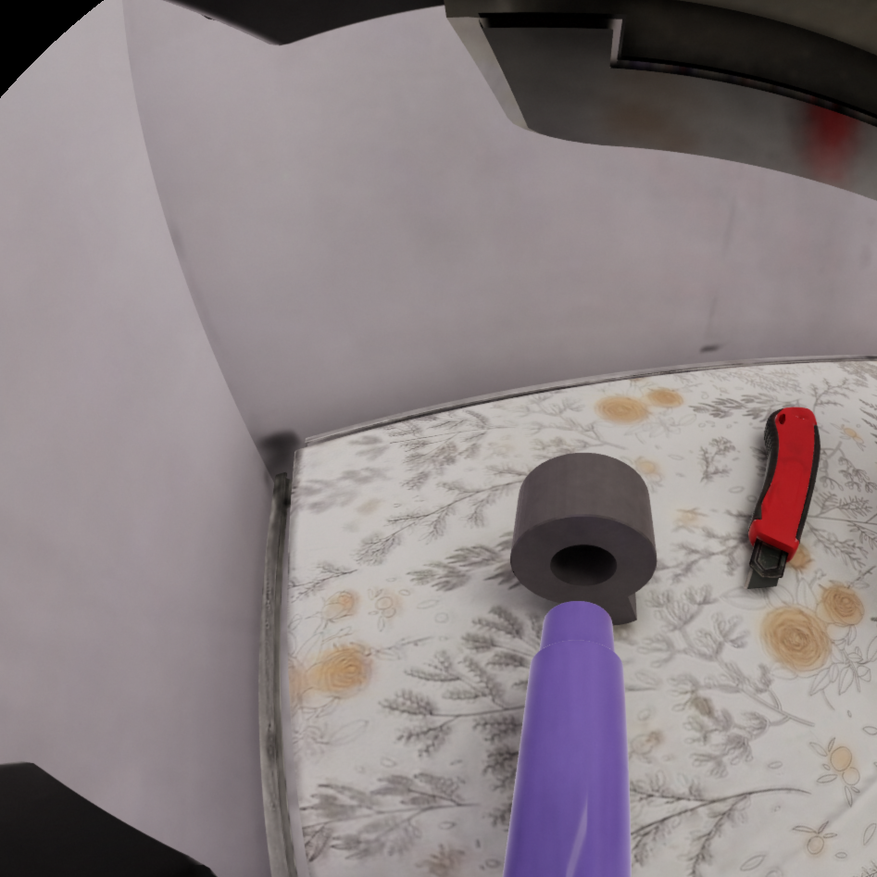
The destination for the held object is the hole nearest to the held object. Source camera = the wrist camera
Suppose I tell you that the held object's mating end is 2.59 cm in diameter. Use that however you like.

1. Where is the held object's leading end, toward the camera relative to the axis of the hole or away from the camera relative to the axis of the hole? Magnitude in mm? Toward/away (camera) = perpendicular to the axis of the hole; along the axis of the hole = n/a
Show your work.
Leading end at [577, 623], hole at [583, 566]
Gap along the axis ≈ 28.0 mm
Pushed straight in, it lands at [579, 561]
Its miss has a component of 4.5 px toward the camera
Scale that way ≈ 1.56 px/mm
Offset = 4.5 / 1.56 = 2.9 mm
So: 2.9 mm toward
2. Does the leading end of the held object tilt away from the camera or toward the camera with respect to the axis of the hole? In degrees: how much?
11° away
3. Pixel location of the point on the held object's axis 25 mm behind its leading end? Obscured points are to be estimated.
[576, 680]
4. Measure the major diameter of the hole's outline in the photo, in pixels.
67
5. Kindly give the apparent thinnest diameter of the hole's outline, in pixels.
41
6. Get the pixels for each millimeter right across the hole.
2.5
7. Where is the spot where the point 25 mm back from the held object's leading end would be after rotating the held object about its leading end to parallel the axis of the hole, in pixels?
[575, 687]
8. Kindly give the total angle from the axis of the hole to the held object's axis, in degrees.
11
